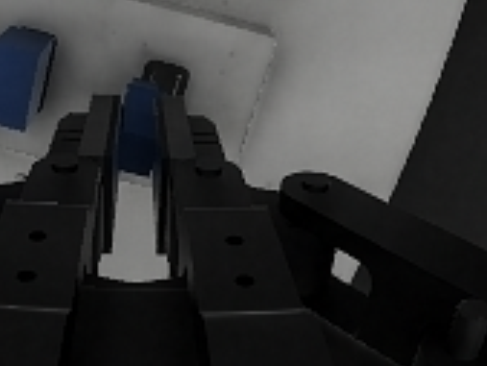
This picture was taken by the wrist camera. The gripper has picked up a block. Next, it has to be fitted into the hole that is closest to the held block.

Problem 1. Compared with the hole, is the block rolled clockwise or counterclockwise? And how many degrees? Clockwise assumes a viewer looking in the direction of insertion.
clockwise, 1 degree

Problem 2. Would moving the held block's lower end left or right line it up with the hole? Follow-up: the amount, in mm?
right, 5.1 mm

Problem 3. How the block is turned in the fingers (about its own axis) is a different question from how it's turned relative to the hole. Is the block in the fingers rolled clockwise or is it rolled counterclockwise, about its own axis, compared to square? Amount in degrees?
clockwise, 14 degrees

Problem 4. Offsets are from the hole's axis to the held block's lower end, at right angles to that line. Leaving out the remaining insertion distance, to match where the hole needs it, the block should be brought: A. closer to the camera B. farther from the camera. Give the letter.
A

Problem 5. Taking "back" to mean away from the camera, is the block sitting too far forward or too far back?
too far back
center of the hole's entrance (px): x=157, y=104
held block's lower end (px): x=136, y=111
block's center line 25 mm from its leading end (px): x=135, y=152
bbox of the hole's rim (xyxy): [135, 67, 181, 140]
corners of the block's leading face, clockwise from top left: x=133, y=76, x=157, y=83, x=139, y=144, x=115, y=138
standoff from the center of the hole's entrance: 2.8 mm
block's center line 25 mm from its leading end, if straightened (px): x=126, y=152
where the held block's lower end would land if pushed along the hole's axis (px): x=137, y=107
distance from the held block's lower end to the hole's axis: 5.4 mm
